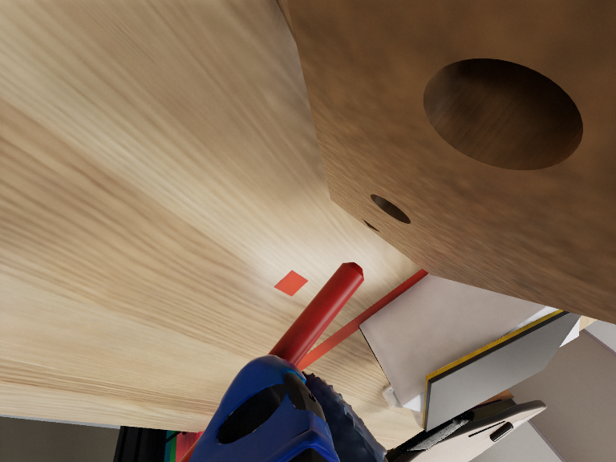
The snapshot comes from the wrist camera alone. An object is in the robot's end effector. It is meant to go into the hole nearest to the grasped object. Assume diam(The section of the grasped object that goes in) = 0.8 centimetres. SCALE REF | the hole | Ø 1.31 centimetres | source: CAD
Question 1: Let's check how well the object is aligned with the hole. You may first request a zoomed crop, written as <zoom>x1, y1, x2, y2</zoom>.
<zoom>220, 170, 460, 410</zoom>
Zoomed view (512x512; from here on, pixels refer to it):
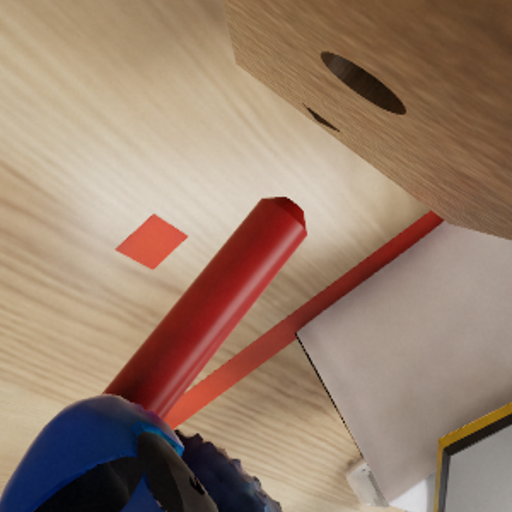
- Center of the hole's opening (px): (361, 83)
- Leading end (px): (293, 205)
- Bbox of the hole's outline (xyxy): [320, 51, 406, 114]
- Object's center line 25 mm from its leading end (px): (176, 351)
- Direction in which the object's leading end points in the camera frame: [0.65, -0.73, 0.21]

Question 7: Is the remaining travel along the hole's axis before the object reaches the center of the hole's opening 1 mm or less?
No
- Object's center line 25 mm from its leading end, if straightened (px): (183, 345)
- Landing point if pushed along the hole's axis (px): (372, 103)

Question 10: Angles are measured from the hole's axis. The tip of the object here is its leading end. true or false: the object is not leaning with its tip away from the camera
false

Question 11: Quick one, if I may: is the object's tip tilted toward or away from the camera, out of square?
Away

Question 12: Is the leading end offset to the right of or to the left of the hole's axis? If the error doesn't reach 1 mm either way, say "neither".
Right

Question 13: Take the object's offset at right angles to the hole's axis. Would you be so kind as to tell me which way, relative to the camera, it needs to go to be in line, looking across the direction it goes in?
Toward the camera

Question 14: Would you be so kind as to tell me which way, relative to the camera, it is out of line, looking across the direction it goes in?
Away from the camera
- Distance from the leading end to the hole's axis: 6.6 mm
